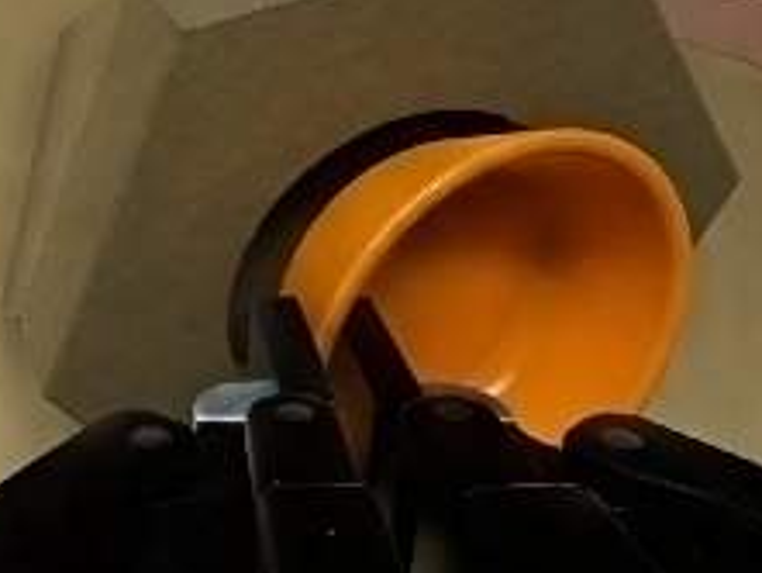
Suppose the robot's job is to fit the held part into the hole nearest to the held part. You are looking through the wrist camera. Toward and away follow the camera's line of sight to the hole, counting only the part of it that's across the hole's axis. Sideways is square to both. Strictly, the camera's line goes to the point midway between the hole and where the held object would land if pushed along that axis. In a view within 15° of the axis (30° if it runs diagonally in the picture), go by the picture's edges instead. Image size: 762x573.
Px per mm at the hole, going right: 5.2
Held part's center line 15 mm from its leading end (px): (462, 328)
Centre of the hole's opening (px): (404, 286)
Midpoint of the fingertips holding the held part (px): (307, 344)
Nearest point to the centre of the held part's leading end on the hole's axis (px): (420, 303)
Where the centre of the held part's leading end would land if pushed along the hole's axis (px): (396, 277)
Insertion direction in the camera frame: [-0.24, -0.55, 0.80]

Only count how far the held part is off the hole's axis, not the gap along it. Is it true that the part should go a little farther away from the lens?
Yes

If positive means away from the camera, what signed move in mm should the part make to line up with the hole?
+3.2 mm

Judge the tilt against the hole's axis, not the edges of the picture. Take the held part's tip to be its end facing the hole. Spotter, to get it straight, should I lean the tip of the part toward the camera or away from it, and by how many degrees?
Toward the camera, 2°

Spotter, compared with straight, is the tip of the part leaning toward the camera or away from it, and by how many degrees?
Away from the camera, 2°
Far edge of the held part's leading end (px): (484, 375)
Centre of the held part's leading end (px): (411, 294)

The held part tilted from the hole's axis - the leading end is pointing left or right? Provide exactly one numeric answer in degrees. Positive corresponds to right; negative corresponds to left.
-10

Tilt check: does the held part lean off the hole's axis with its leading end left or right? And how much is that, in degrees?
10° left
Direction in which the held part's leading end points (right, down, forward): [-0.35, -0.41, 0.84]
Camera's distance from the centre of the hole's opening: 20.6 cm
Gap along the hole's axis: 6.2 mm
